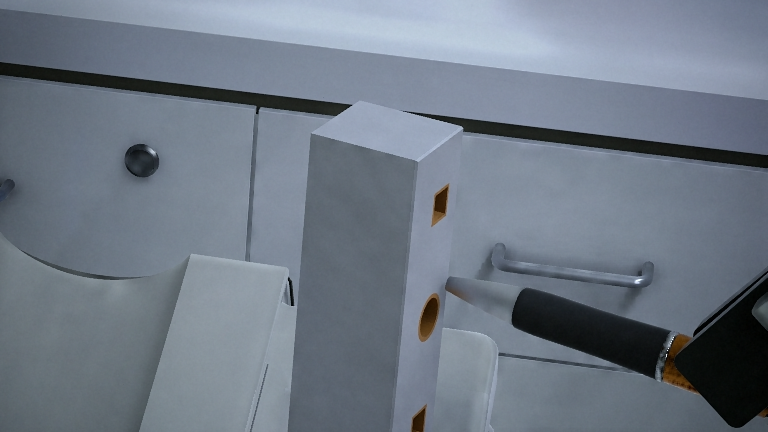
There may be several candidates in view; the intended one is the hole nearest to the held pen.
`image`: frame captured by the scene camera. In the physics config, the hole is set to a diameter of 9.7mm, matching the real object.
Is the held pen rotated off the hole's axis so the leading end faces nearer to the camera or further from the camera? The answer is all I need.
Nearer
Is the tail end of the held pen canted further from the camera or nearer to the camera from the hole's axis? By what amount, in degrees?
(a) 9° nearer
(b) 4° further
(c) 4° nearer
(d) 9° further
b
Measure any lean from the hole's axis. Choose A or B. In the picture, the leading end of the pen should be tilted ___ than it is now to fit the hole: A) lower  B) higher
A
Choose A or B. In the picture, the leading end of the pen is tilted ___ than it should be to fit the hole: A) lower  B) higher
B
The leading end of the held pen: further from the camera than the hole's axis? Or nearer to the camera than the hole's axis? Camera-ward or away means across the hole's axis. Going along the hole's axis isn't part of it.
Further
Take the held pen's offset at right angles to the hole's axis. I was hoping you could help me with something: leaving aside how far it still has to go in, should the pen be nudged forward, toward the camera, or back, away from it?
forward
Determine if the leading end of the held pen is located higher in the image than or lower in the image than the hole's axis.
Higher
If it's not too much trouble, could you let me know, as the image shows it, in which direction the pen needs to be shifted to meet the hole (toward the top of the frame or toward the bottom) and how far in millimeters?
Toward the bottom of the frame, 9.0 mm
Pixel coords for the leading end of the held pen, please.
(448, 283)
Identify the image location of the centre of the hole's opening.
(428, 317)
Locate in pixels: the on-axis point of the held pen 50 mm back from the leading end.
(646, 349)
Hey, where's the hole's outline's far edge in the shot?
(435, 319)
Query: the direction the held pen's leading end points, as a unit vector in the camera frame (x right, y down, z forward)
[-0.90, -0.30, 0.31]
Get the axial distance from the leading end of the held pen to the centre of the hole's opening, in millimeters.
1.4 mm
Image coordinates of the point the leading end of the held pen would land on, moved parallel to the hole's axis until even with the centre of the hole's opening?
(442, 281)
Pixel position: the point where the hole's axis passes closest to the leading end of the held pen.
(434, 319)
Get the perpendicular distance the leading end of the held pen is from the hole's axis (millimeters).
9.3 mm
